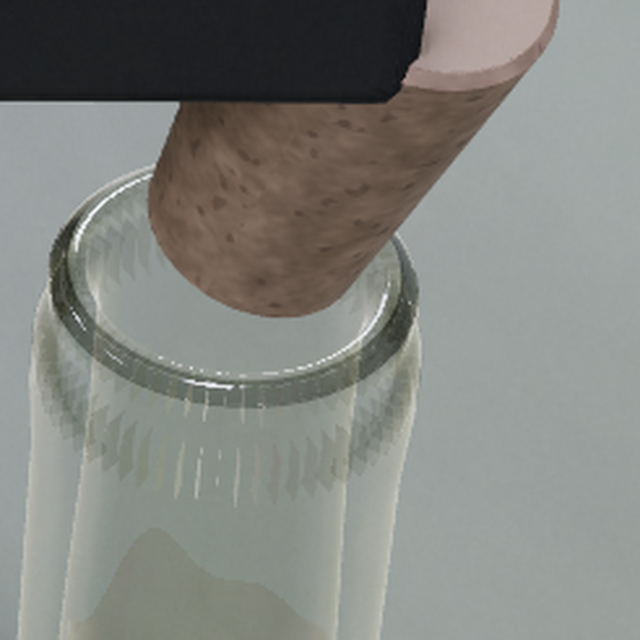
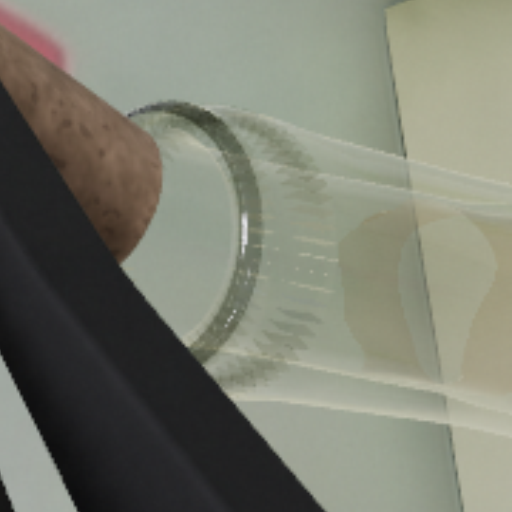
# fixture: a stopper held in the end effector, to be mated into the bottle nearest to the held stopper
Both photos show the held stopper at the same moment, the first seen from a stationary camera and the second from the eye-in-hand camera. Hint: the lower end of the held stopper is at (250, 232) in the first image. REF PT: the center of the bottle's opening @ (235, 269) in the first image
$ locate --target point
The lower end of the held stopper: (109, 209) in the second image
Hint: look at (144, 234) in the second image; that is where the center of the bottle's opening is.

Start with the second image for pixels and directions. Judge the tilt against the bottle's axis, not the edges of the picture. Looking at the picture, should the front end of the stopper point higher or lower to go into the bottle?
higher

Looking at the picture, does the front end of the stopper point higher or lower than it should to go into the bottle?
lower

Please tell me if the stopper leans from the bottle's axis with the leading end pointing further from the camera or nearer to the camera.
nearer

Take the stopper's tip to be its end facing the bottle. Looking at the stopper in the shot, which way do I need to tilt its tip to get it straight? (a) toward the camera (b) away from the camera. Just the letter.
b

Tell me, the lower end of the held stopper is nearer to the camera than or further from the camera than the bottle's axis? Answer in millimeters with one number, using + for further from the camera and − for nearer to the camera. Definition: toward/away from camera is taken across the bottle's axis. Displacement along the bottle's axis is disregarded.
-0.1
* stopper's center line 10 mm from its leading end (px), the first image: (297, 151)
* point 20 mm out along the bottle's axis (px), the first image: (255, 62)
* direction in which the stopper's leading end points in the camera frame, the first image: [-0.33, 0.57, 0.75]
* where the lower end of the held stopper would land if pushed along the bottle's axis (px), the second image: (148, 217)
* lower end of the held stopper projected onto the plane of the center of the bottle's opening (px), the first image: (245, 284)

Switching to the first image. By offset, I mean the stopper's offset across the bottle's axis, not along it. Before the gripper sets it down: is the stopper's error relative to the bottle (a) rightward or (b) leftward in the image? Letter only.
a

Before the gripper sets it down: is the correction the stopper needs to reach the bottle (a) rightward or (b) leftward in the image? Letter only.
b
